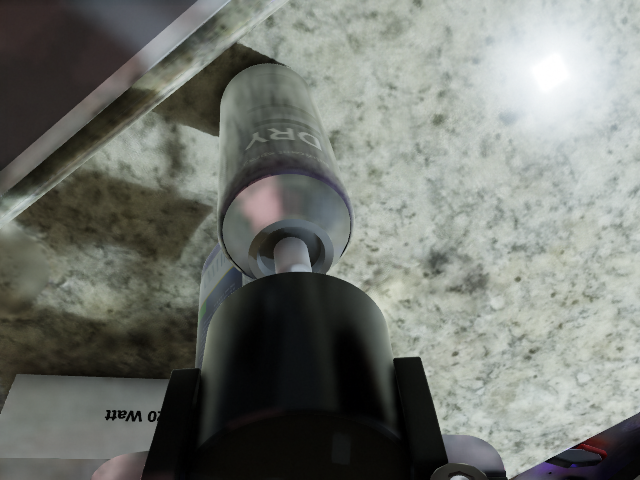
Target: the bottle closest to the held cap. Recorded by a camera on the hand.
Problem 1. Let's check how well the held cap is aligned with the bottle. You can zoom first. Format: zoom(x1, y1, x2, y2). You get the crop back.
zoom(170, 230, 420, 480)
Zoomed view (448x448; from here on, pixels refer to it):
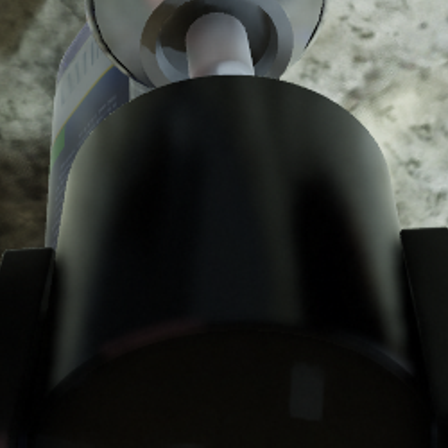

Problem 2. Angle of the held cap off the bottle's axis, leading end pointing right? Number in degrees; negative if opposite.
5

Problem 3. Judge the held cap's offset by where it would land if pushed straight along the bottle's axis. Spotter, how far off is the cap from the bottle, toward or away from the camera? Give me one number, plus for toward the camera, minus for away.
+0.7 mm

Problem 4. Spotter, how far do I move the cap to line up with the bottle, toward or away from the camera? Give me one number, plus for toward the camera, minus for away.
-0.7 mm
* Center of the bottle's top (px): (224, 89)
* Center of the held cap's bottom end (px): (229, 203)
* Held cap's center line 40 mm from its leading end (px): (233, 420)
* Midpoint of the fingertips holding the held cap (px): (234, 280)
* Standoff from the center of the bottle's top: 31.5 mm
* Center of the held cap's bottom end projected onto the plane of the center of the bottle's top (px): (213, 87)
